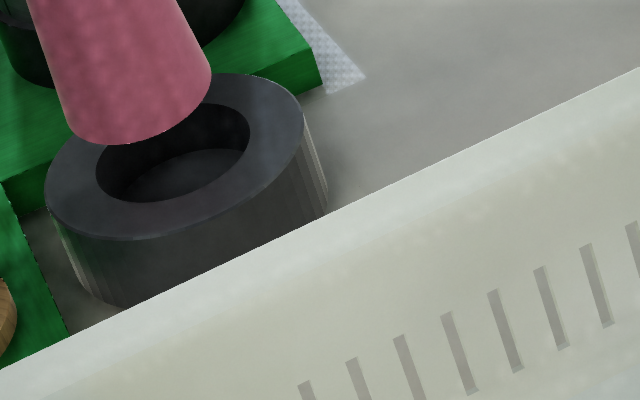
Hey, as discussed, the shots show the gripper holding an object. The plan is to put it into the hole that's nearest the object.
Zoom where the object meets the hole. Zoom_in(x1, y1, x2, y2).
zoom_in(0, 0, 290, 290)
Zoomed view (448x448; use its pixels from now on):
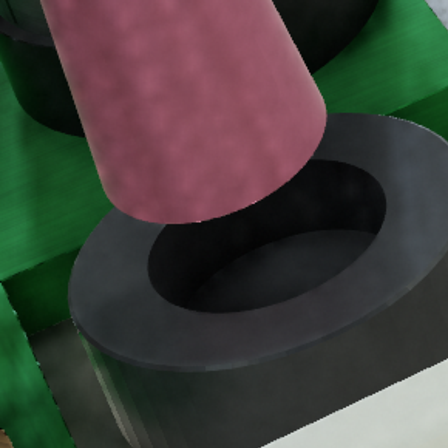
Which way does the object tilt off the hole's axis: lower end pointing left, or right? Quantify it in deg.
2 degrees right
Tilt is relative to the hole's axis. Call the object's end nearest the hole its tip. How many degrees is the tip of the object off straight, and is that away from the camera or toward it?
5°, away from the camera
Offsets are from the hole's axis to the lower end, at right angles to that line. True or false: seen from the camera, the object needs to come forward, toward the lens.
True
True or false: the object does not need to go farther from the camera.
True
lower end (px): x=213, y=144
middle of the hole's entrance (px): x=266, y=234
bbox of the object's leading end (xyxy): [101, 68, 326, 224]
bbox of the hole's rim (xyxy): [147, 160, 386, 312]
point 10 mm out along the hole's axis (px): x=249, y=190
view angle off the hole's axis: 58 degrees
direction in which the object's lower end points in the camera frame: [0.27, 0.72, 0.64]
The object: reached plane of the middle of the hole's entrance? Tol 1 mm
no
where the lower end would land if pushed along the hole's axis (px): x=248, y=233
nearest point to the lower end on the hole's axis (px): x=232, y=145
